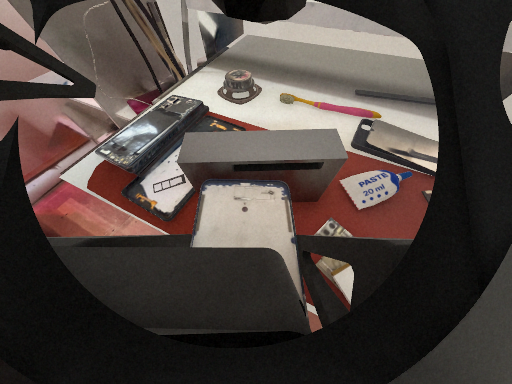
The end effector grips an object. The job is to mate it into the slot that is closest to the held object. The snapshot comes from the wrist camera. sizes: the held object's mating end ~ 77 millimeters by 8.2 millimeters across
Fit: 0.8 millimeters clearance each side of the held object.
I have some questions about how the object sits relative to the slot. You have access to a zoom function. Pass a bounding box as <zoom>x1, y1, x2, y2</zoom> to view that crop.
<zoom>100, 80, 350, 330</zoom>
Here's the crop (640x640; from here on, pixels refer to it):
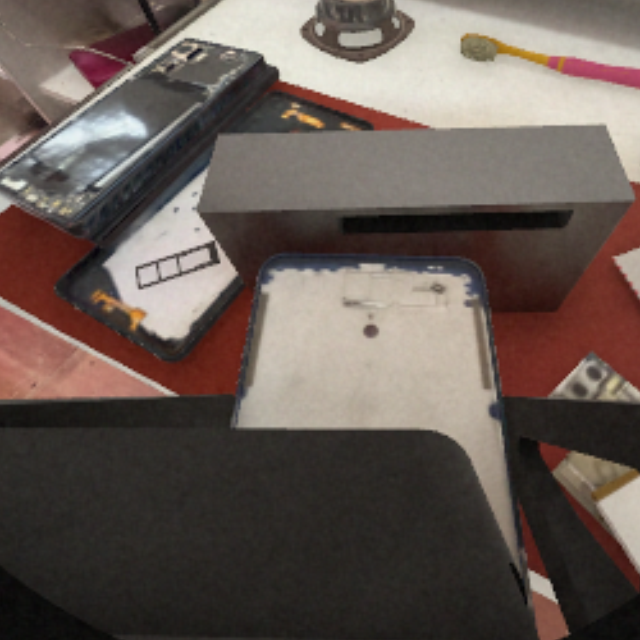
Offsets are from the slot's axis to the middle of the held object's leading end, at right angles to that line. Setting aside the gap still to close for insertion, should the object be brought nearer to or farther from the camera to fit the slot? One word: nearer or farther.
nearer
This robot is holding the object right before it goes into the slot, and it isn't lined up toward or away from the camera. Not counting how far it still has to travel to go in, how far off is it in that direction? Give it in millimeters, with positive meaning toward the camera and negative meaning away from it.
-11.0 mm
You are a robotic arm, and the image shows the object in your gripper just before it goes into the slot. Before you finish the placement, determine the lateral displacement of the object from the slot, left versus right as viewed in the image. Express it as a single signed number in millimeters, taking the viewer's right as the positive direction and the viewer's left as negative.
-28.3 mm
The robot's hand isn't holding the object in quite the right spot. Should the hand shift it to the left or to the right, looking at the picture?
It should shift it to the right.
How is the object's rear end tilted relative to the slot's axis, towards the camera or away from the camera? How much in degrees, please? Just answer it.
towards, 0.6°
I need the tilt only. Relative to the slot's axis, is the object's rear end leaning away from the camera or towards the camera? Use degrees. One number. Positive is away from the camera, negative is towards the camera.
-0.6
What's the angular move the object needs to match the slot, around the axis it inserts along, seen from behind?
4.9 degrees counterclockwise
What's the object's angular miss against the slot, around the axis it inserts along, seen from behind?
4.9 degrees clockwise
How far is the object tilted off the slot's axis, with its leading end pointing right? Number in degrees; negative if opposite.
0.1
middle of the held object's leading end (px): (373, 260)
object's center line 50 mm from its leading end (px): (371, 400)
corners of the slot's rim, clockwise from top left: (335, 216), (574, 210), (564, 228), (339, 234)
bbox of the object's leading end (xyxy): [274, 251, 468, 268]
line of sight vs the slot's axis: 51.6°
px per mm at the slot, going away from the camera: 1.9
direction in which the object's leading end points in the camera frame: [-0.02, -0.86, 0.51]
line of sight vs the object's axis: 55.6°
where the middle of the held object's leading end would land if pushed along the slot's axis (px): (373, 245)
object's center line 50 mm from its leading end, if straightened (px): (372, 401)
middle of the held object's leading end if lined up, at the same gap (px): (455, 237)
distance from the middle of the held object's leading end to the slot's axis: 3.04 cm
